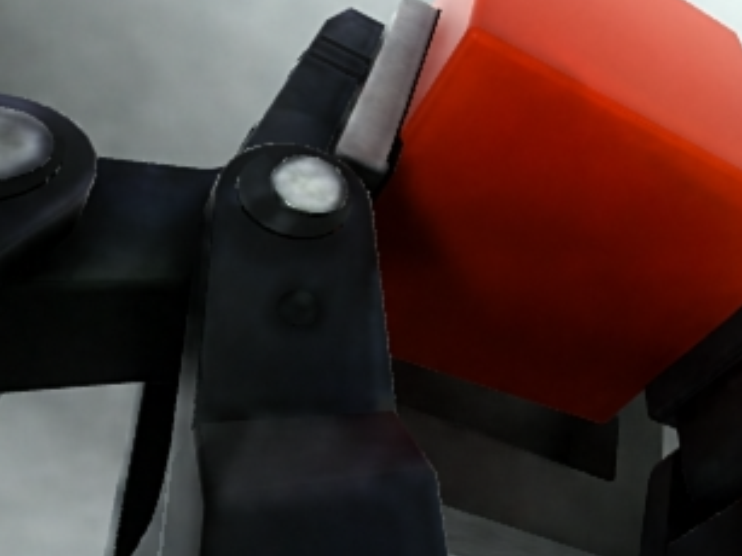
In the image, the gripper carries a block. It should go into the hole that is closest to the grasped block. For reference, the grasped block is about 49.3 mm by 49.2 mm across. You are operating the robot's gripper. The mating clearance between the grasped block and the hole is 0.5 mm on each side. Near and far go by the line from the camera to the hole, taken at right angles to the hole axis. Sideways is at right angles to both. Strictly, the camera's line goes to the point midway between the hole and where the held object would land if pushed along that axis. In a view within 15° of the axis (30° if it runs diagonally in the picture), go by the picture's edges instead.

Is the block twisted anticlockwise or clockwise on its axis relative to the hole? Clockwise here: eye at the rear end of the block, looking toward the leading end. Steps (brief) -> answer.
Across its leading end, its midline runs from (336, 190) to (595, 295)
Matched to the hole, that would run from (340, 181) to (595, 304)
So it's rolled about 5° anticlockwise
=> Anticlockwise
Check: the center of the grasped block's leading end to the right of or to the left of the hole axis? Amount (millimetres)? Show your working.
Leading end at (475, 246), hole at (511, 288)
Gap along the axis ≈ 7.4 mm
Pushed straight in, it lands at (458, 267)
Its miss has a component of 53.0 px to the left
Scale that way ≈ 5.59 px/mm
Offset = 53.0 / 5.59 = 9.5 mm
=> Left, 9.5 mm
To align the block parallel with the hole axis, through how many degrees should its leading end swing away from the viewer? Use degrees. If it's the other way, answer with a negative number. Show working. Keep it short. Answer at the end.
If it were straight, the block would be seen about 38° from end-on
It's seen about 48° from end-on
Its rear end leans 48 - 38 = 10° away from the viewer, so its leading end points toward the viewer
=> 10
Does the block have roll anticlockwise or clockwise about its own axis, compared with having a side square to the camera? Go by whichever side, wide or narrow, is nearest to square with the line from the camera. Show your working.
Across its leading end, its midline runs from (336, 190) to (595, 295)
Square to the camera, that would run from (363, 156) to (588, 337)
So it's rolled about 23° anticlockwise
=> Anticlockwise
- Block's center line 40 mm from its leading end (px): (610, 78)
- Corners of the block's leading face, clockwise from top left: (373, 102), (588, 202), (604, 428), (279, 325)
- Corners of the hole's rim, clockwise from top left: (428, 132), (633, 234), (614, 484), (316, 373)
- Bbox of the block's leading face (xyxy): [279, 102, 604, 428]
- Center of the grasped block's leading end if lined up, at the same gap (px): (530, 269)
